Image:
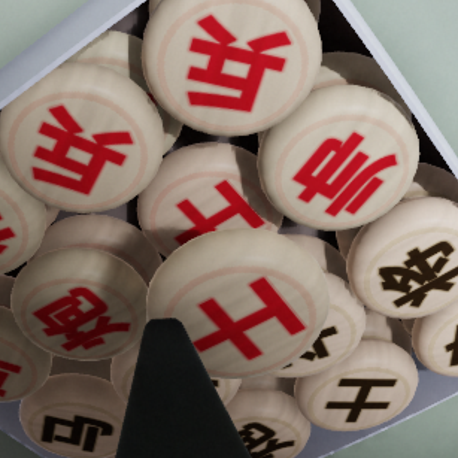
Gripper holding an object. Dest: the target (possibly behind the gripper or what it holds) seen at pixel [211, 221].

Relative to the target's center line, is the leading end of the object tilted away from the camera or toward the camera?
Away
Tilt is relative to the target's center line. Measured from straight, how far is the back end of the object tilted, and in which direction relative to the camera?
3.1°, toward the camera
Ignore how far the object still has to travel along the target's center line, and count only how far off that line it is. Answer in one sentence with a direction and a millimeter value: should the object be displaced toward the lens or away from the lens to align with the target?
It should be displaced 4.8 mm away from the lens.
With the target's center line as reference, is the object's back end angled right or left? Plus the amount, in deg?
Right, 1.2 degrees
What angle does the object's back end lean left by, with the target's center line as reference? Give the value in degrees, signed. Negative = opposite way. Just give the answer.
-1.2
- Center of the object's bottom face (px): [236, 289]
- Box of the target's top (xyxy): [141, 164, 281, 272]
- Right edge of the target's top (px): [281, 217]
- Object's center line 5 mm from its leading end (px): [238, 311]
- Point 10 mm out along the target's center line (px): [213, 259]
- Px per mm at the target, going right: 5.6
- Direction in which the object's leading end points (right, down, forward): [0.00, -0.42, 0.91]
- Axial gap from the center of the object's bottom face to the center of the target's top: 22.4 mm
